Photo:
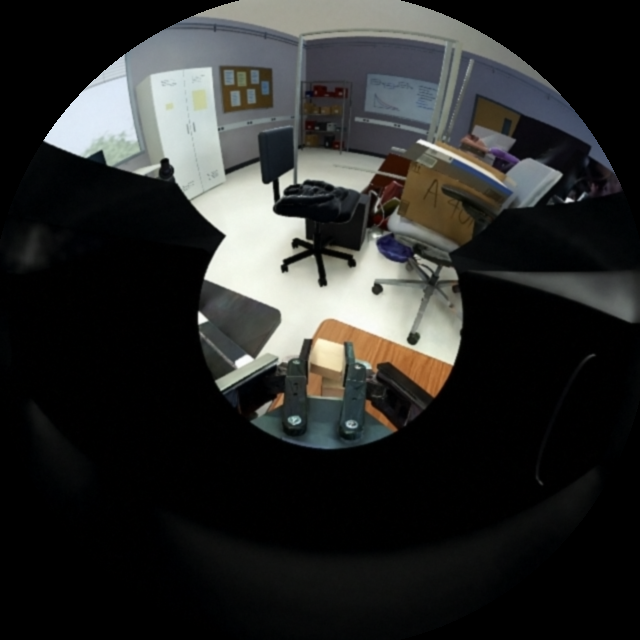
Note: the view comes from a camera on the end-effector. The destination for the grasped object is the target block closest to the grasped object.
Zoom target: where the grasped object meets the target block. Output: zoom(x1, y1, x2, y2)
zoom(280, 310, 380, 410)
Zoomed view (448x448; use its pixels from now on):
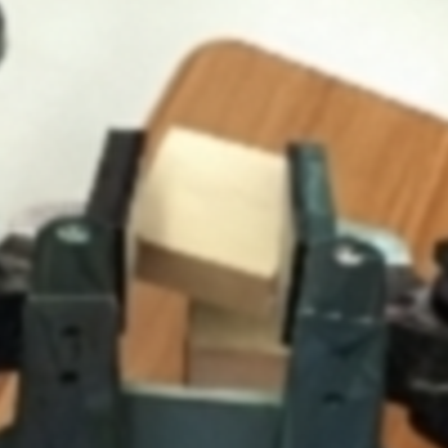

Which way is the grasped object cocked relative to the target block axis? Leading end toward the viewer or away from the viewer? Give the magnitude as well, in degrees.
10 degrees toward
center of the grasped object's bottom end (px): (214, 241)

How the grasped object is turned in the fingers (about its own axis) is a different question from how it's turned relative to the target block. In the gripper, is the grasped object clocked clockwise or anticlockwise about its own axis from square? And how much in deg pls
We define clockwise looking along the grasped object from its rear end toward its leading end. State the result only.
15 degrees clockwise
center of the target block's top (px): (262, 282)

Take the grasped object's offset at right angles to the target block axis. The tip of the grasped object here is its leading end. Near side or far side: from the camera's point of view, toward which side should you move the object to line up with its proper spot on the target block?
Near side
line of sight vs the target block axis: 25 degrees
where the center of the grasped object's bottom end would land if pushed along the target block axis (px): (212, 262)
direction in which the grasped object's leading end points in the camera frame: [-0.03, 0.73, 0.68]
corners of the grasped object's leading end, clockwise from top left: (168, 169), (304, 208), (266, 321), (118, 276)

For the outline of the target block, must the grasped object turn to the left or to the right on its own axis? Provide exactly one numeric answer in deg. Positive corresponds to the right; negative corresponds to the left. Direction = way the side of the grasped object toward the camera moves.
14
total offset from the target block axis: 11.2 mm
